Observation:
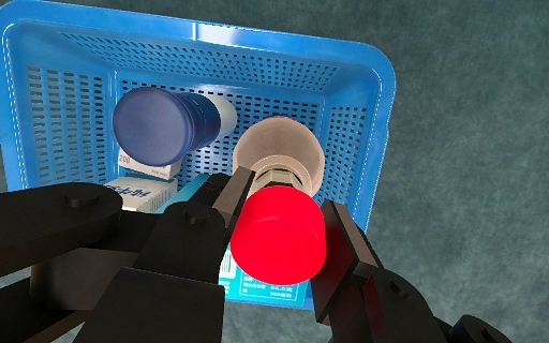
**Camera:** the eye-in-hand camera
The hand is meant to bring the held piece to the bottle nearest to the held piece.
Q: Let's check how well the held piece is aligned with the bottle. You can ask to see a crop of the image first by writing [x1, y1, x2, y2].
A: [210, 150, 350, 290]
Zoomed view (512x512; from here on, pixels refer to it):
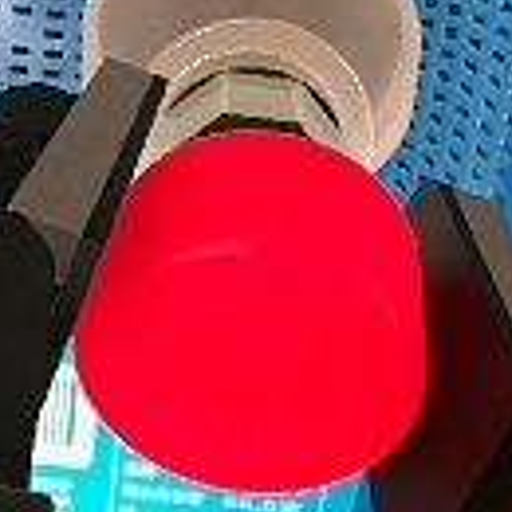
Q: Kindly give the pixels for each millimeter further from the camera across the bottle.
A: 8.5
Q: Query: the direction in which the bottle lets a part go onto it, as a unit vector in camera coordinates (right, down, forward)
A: [0.02, -0.25, 0.97]
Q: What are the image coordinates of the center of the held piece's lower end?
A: [263, 252]
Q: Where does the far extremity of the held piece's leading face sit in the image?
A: [267, 363]
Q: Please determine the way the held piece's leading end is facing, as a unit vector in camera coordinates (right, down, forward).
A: [0.12, -0.46, 0.88]
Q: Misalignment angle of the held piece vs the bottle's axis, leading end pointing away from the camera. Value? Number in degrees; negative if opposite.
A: -13
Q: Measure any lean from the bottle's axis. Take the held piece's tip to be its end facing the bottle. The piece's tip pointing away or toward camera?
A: toward
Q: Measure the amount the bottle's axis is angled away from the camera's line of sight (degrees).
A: 23°
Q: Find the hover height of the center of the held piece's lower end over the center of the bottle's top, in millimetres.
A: 11 mm
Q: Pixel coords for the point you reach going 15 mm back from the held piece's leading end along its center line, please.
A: [245, 366]
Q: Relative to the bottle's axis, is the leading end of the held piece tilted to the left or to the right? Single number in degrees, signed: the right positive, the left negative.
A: 6
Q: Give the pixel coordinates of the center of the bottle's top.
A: [248, 202]
